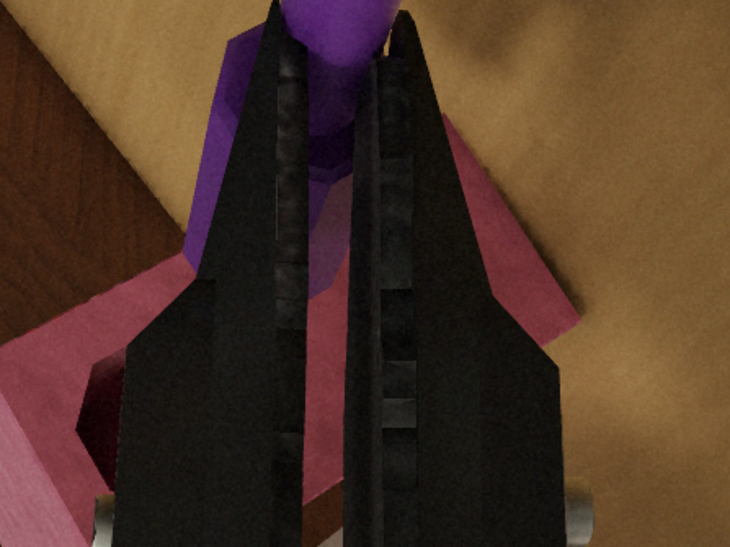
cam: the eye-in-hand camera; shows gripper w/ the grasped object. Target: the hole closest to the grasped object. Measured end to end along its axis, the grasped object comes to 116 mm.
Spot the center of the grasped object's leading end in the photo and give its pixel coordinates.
[262, 244]
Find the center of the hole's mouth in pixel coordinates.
[163, 418]
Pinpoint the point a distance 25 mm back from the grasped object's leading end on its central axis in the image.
[290, 155]
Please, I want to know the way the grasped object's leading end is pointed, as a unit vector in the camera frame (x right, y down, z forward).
[-0.17, 0.46, 0.87]
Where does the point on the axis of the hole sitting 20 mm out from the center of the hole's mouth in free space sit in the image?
[201, 380]
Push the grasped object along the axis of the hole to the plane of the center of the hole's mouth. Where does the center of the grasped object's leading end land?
[196, 319]
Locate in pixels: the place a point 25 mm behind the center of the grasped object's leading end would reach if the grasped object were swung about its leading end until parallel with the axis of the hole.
[330, 166]
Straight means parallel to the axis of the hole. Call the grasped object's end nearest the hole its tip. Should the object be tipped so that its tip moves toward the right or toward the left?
Its tip should move toward the left.
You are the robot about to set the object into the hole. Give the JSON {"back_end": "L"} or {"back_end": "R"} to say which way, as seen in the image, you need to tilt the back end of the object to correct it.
{"back_end": "R"}
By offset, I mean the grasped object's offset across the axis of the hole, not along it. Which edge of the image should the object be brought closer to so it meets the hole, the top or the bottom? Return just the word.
bottom
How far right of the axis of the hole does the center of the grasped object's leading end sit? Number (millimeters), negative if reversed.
3.9
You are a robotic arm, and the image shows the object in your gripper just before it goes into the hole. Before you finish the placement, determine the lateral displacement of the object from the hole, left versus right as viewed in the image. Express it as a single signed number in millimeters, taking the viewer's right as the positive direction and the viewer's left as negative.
+3.9 mm
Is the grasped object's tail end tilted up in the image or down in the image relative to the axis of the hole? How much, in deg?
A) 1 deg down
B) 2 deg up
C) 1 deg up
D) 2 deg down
B
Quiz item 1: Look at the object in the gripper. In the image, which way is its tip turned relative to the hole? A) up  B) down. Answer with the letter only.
B
